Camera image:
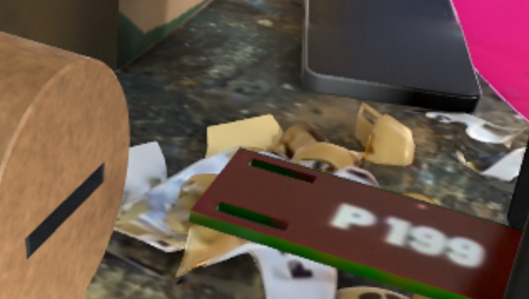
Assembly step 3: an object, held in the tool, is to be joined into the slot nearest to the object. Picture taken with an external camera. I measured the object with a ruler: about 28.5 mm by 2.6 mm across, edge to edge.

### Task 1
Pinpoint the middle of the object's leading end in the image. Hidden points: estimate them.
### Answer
[215, 182]
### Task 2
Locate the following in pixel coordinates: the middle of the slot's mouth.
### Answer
[67, 207]
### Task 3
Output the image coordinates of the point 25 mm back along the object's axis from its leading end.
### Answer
[332, 217]
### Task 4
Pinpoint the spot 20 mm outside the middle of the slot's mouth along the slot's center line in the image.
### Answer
[153, 236]
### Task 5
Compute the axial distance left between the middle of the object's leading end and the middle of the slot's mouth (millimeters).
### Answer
29 mm
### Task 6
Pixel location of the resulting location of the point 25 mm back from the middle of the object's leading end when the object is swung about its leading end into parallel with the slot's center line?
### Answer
[332, 219]
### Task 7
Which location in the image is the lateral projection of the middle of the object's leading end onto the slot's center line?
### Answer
[192, 249]
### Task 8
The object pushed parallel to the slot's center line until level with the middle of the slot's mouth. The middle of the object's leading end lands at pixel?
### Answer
[89, 142]
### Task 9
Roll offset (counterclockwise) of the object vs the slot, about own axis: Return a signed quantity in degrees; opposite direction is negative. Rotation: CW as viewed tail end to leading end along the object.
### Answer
-0.9
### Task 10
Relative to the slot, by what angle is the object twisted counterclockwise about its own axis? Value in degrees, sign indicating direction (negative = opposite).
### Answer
-0.9
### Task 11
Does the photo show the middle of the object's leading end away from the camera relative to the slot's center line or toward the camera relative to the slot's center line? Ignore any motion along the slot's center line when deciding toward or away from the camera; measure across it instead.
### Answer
Away
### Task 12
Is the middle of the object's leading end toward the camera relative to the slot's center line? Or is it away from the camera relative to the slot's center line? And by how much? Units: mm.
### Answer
Away, 2 mm
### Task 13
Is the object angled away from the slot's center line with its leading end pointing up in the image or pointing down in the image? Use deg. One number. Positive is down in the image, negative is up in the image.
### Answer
0.6
